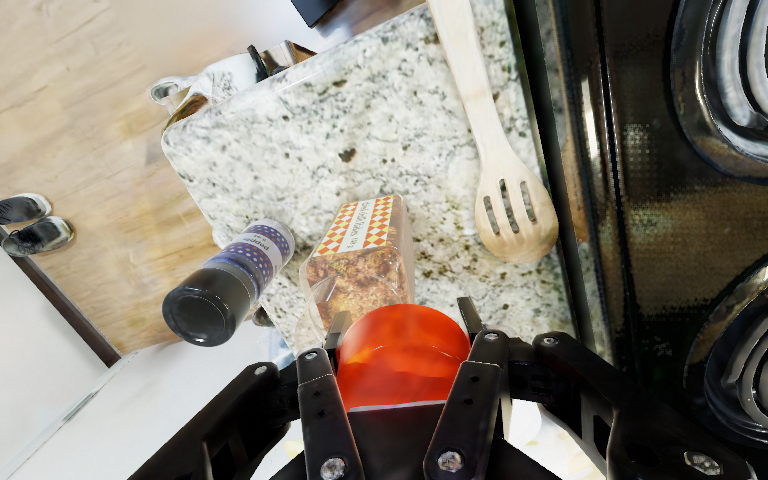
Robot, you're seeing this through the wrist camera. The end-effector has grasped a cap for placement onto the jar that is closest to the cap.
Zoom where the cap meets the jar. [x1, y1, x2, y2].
[250, 60, 670, 480]
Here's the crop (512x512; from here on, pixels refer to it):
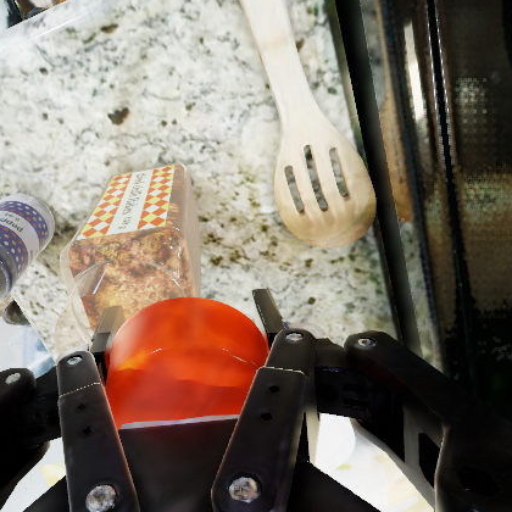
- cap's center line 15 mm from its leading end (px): x=189, y=394
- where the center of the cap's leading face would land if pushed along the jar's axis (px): x=188, y=353
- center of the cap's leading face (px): x=188, y=360
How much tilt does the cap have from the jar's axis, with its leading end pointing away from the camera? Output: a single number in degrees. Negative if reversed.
0
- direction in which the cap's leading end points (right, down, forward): [0.04, -0.42, 0.91]
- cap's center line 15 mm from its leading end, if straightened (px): x=188, y=393
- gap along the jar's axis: 3 mm
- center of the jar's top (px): x=120, y=347
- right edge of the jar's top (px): x=188, y=355
